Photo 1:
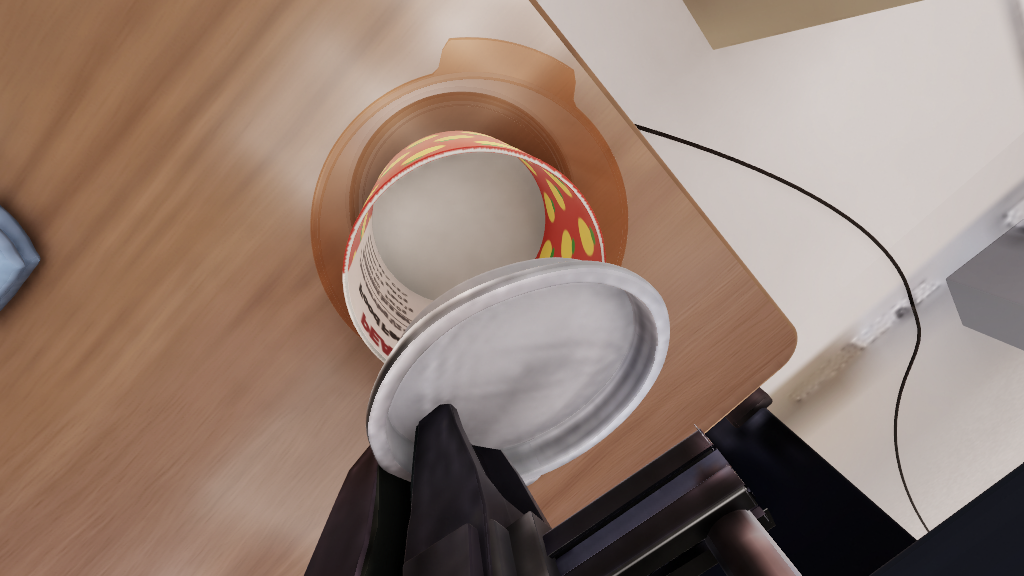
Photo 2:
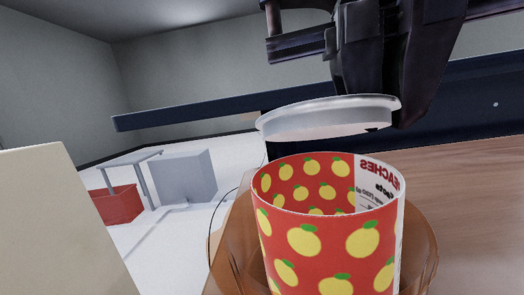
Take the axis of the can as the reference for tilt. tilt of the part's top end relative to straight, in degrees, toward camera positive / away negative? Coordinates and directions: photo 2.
-18°
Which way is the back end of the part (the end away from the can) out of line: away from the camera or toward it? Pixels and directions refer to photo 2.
Away from the camera
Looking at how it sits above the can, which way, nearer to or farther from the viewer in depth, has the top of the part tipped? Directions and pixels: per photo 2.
Away from the viewer
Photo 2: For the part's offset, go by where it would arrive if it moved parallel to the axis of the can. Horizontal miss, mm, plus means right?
2.8 mm
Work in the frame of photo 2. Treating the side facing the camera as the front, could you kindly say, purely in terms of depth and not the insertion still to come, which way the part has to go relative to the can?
Toward the front
